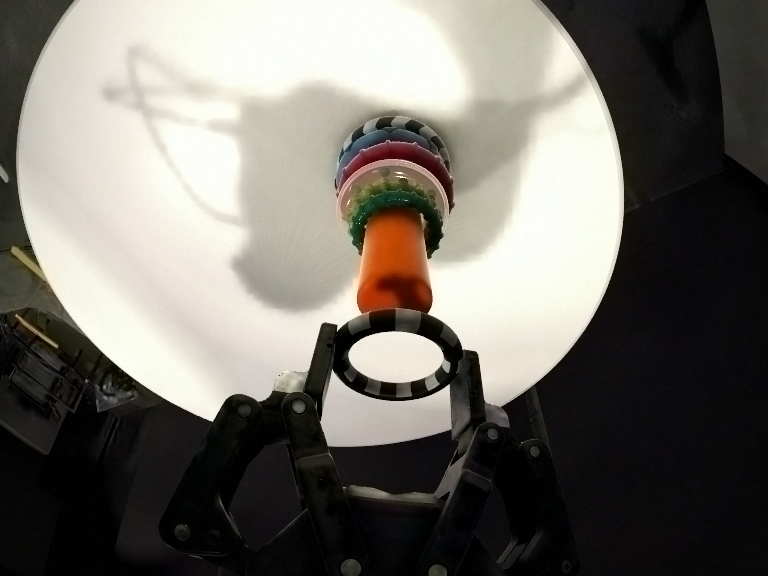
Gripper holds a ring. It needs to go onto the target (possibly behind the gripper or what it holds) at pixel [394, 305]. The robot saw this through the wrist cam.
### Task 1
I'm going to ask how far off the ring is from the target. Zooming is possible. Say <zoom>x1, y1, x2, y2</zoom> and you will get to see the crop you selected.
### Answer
<zoom>310, 230, 520, 440</zoom>
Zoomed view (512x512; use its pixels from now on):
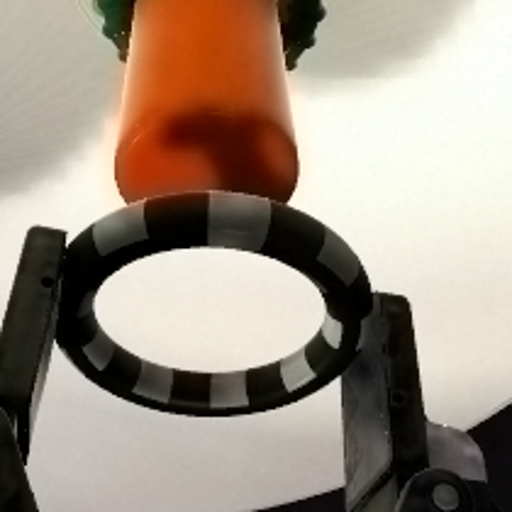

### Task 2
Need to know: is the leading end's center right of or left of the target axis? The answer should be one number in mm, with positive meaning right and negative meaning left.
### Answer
0.6

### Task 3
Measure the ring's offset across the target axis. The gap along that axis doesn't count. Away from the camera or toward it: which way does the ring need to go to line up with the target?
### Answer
away

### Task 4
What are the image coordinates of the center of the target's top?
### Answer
(206, 182)

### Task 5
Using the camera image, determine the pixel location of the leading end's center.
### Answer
(209, 297)

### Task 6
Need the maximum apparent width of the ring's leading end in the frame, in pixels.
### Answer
307

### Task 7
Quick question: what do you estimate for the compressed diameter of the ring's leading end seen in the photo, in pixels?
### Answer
197

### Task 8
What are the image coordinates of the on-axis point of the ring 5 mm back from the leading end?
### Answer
(209, 318)

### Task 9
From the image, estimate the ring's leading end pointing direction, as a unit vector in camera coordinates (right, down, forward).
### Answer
[0.04, -0.64, 0.76]

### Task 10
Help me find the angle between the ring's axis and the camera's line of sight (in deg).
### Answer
50.2

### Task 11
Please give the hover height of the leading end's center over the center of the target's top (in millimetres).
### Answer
32.8

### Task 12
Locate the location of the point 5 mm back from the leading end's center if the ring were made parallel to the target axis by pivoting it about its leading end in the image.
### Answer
(209, 318)

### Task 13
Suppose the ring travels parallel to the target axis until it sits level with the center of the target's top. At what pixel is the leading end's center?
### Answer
(209, 176)
